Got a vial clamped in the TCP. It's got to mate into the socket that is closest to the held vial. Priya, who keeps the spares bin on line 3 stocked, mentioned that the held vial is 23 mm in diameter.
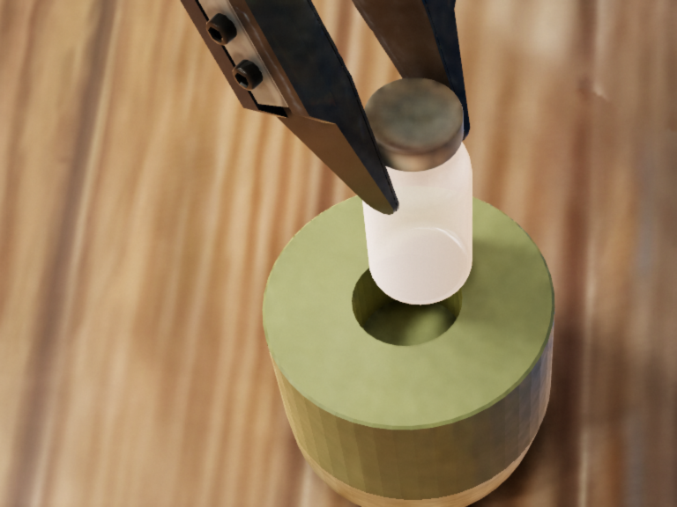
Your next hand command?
Move the vial 3.8 mm left and 6.9 mm closer to the camera. Then slide it straight in.
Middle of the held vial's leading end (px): (420, 265)
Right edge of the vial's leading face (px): (471, 260)
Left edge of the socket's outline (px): (351, 304)
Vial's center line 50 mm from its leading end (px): (413, 118)
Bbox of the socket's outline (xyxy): [351, 254, 462, 345]
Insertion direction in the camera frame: [0.10, 0.58, 0.81]
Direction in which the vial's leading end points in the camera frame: [0.08, 0.58, 0.81]
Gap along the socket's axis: 2.8 mm
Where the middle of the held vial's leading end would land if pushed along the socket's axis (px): (421, 272)
